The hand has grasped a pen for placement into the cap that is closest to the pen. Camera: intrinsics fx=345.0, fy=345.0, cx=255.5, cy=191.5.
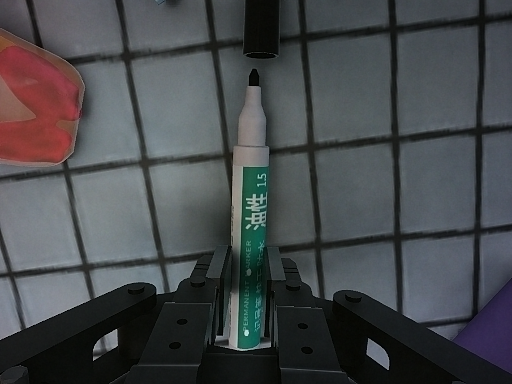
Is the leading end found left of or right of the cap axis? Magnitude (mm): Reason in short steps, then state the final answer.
Leading end at (254, 68), cap at (260, 55)
Gap along the axis ≈ 5.5 mm
Pushed straight in, it lands at (254, 54)
Its miss has a component of 6.1 px left
Scale that way ≈ 2.44 px/mm
Offset = 6.1 / 2.44 = 2.5 mm
Answer: left, 2.5 mm

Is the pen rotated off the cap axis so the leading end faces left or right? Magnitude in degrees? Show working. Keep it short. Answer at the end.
Leading end at (254, 68)
50 mm back along its center line: (250, 189)
If it were straight, that would be at (251, 188)
The difference has a component of 1.0 px left
At about 2.29 px/mm, that's 1.0 / 2.29 = 0.4 mm
Its rear end leans asin(0.4 / 50) = 0° that way
Answer: 0 degrees

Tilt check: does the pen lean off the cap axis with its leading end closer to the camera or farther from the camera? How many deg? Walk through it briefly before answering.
If it were straight, the pen would be seen about 82° from end-on
It's seen about 80° from end-on
Its rear end leans 82 - 80 = 2° closer to the camera, so its leading end points farther from the camera
Answer: farther, 2 degrees

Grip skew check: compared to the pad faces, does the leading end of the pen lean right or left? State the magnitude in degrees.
0 degrees
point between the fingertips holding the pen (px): (246, 273)
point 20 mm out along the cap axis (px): (259, 105)
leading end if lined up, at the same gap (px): (260, 69)
